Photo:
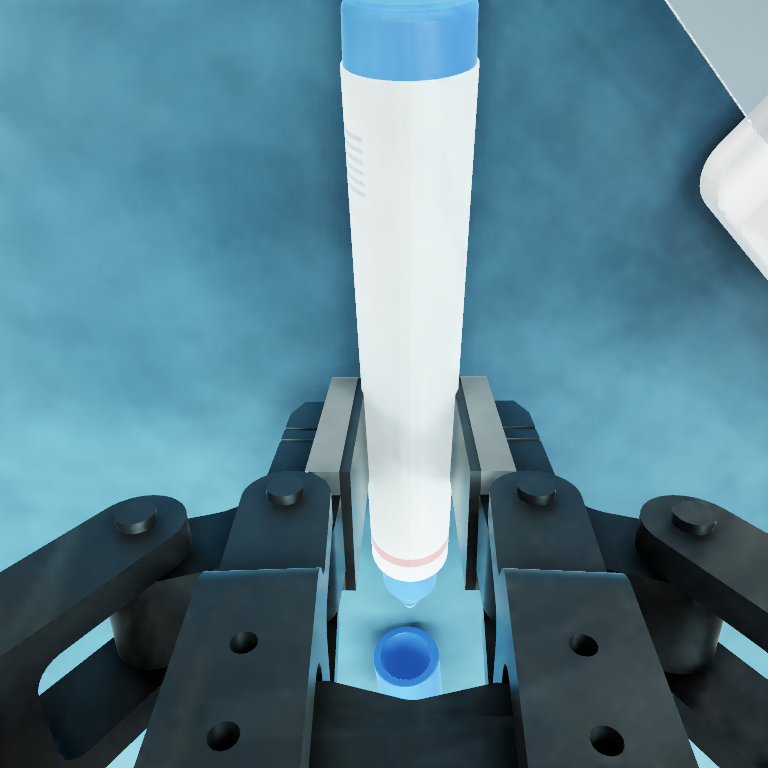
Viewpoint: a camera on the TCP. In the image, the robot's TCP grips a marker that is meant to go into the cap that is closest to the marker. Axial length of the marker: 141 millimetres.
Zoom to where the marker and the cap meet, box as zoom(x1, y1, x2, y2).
zoom(320, 510, 520, 710)
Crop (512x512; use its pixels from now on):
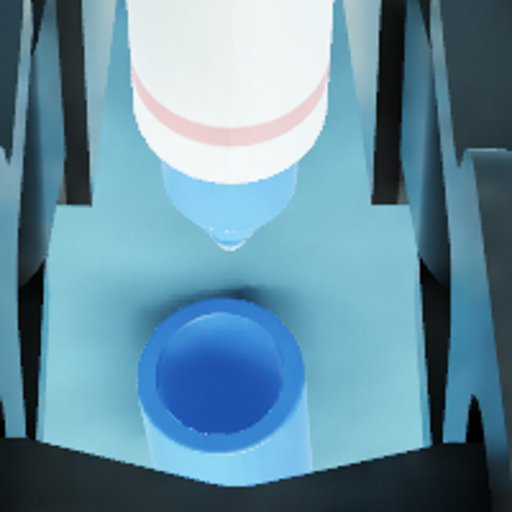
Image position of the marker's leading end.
(230, 244)
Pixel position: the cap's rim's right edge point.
(282, 363)
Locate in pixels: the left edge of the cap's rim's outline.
(158, 381)
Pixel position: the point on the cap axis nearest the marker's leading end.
(202, 246)
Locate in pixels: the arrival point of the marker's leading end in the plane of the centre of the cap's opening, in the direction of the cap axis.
(245, 370)
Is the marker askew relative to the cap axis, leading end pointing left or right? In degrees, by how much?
3.7 degrees left
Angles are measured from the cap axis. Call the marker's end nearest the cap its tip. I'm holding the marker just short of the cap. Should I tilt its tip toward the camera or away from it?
Toward the camera.
